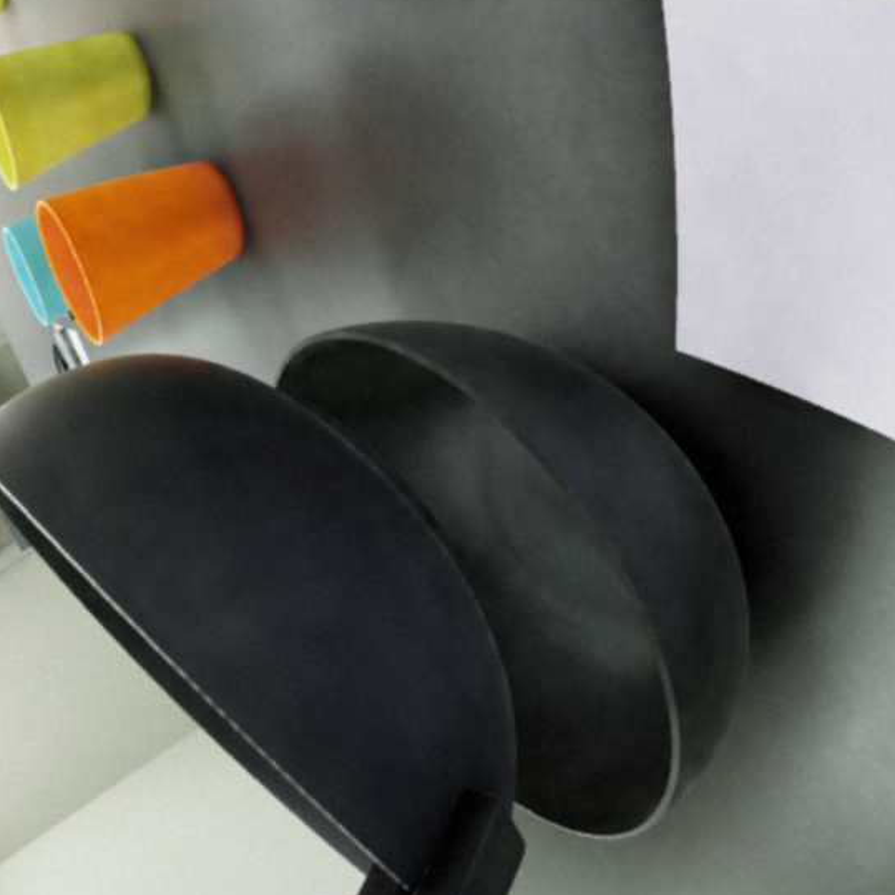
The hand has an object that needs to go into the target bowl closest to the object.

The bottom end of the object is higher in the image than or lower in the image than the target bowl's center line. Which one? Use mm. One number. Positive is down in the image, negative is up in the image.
-36
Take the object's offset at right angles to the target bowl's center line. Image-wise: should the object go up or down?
Down
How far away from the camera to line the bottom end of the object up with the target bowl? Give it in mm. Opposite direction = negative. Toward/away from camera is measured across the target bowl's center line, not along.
6
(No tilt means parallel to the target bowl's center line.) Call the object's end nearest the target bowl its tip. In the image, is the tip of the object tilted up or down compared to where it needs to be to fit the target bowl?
up
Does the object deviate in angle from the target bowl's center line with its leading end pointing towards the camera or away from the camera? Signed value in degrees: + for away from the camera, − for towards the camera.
1
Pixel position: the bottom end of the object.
(338, 523)
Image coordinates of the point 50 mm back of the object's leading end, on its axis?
(207, 653)
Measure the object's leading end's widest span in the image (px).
342 px
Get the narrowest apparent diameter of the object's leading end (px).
129 px
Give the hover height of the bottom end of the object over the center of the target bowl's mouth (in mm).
15 mm
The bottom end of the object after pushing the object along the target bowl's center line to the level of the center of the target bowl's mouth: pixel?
(380, 498)
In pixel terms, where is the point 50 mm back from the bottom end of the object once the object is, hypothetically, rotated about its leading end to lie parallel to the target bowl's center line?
(181, 621)
